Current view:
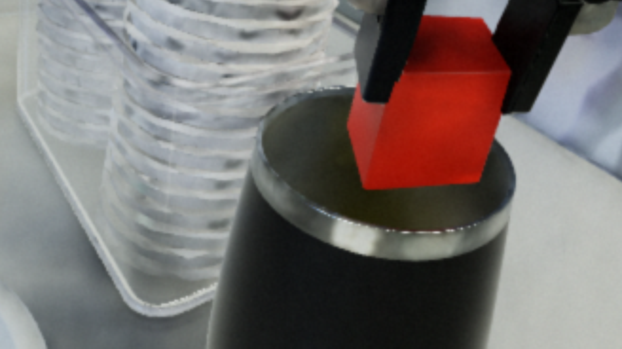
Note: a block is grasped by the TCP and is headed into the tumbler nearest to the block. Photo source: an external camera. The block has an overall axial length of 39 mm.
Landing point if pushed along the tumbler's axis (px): [407, 168]
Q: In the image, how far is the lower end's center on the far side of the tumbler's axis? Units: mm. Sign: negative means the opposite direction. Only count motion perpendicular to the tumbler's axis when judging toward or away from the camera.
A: -9.2
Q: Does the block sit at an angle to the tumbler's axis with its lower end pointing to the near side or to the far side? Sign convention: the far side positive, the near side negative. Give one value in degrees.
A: 3
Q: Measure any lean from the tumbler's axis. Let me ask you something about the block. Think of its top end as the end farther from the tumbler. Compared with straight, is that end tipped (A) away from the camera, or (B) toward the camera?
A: B
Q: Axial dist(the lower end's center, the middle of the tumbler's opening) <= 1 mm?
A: No
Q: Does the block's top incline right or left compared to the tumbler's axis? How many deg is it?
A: 1 deg right
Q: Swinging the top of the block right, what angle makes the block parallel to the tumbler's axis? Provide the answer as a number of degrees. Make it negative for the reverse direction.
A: -1
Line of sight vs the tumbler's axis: 60 deg
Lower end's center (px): [410, 154]
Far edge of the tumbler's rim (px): [401, 92]
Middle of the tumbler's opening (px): [387, 146]
